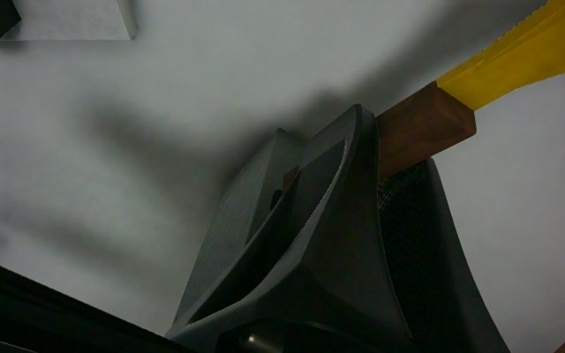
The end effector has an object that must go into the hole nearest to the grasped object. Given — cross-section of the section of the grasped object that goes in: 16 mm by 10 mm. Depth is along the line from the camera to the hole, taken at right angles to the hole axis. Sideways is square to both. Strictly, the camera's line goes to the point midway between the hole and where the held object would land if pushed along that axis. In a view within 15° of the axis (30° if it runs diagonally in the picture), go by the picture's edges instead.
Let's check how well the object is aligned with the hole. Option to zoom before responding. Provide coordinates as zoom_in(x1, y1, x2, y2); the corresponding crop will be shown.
zoom_in(250, 70, 480, 300)
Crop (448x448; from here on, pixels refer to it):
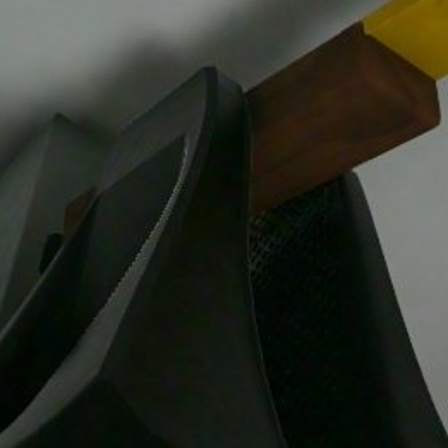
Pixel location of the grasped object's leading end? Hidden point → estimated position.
(96, 242)
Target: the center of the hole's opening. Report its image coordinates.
(85, 276)
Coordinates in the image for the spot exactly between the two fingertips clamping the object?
(231, 154)
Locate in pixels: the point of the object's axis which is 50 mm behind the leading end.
(328, 113)
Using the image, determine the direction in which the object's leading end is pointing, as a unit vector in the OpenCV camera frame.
[-0.59, 0.37, 0.71]
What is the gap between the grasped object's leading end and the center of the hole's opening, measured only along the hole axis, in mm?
6.7 mm
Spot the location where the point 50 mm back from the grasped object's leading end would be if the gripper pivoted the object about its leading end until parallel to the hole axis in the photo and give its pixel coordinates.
(299, 59)
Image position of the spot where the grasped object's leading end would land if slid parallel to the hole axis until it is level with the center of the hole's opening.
(75, 261)
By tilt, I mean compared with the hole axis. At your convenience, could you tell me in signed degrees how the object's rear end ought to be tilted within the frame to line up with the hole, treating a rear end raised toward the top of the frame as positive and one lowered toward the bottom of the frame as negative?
+9°
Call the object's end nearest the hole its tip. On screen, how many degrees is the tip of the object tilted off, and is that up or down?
9°, up
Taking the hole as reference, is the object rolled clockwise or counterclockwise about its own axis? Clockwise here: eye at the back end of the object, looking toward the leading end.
Counterclockwise
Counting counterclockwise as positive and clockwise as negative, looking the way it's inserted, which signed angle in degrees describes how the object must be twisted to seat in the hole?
-12°
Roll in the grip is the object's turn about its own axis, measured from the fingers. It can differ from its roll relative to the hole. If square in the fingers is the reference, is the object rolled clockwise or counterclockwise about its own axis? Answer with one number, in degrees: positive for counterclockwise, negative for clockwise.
10
